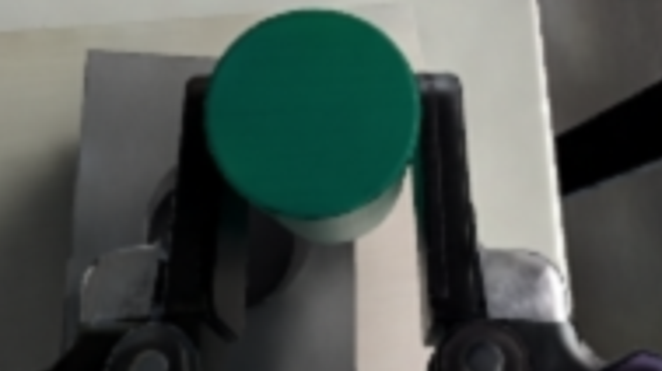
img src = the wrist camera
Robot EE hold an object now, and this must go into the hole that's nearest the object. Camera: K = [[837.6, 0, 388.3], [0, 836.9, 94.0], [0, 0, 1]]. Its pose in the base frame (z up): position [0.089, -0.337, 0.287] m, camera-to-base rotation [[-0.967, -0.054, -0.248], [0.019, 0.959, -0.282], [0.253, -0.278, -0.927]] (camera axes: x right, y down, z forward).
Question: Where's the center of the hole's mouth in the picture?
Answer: (230, 225)

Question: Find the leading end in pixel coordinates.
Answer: (332, 171)

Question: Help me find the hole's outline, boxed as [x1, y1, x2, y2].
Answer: [144, 145, 312, 311]

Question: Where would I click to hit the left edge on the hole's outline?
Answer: (144, 222)

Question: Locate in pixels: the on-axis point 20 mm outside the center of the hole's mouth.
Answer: (239, 210)

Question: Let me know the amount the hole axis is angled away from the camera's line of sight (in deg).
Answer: 9°

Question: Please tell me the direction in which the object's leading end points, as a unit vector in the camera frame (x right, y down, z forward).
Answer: [-0.02, 0.23, 0.97]

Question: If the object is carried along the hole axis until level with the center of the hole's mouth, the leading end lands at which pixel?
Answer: (327, 176)

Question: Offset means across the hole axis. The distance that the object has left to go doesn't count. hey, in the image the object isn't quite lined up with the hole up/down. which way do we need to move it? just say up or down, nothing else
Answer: down

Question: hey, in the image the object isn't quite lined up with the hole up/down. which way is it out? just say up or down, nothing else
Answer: up

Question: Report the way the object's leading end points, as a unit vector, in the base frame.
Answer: [-0.23, -0.06, -0.97]

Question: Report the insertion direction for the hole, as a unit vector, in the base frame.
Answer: [0.00, 0.00, -1.00]

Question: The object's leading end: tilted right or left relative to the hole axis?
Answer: right

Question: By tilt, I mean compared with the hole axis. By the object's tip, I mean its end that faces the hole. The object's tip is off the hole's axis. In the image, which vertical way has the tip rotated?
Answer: Up

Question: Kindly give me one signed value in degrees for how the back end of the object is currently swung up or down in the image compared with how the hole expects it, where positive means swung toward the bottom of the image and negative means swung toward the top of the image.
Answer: +4°

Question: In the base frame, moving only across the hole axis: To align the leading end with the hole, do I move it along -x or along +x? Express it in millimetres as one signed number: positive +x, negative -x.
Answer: 19.8

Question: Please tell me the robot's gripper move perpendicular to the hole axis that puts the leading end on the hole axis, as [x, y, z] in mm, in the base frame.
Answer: [19.8, 10.7, 0.0]
